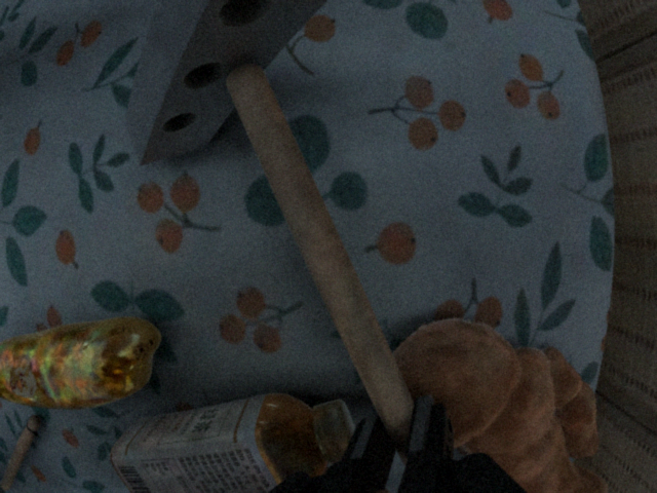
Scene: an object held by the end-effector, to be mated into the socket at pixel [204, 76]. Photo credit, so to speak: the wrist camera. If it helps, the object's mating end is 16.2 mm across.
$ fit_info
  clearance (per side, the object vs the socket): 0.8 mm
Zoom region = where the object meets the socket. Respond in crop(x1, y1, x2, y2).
crop(180, 20, 340, 180)
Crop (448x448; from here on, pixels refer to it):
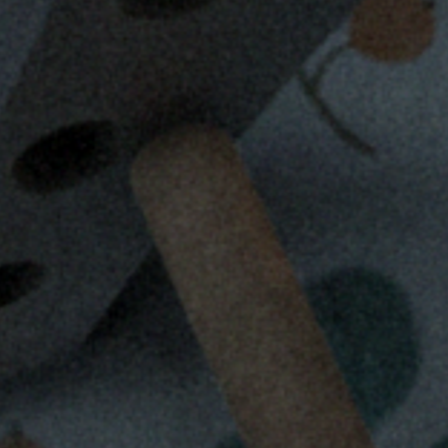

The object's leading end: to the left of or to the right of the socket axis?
right

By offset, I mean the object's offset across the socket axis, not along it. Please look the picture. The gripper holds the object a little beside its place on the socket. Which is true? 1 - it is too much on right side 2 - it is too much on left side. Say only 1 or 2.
1

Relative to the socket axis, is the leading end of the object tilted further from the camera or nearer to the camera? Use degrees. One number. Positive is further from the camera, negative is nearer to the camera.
+1

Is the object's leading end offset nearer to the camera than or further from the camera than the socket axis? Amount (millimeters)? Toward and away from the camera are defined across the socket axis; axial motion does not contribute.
further, 6 mm
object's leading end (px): (171,141)
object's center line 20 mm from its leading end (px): (220,250)
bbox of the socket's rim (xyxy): [9, 120, 126, 193]
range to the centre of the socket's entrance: 14.4 cm
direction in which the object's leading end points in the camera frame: [-0.42, -0.91, -0.07]
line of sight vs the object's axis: 61°
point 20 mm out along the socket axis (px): (114,273)
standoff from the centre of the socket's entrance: 1 mm
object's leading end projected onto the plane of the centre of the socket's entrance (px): (169,136)
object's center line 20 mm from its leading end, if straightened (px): (220,251)
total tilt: 1°
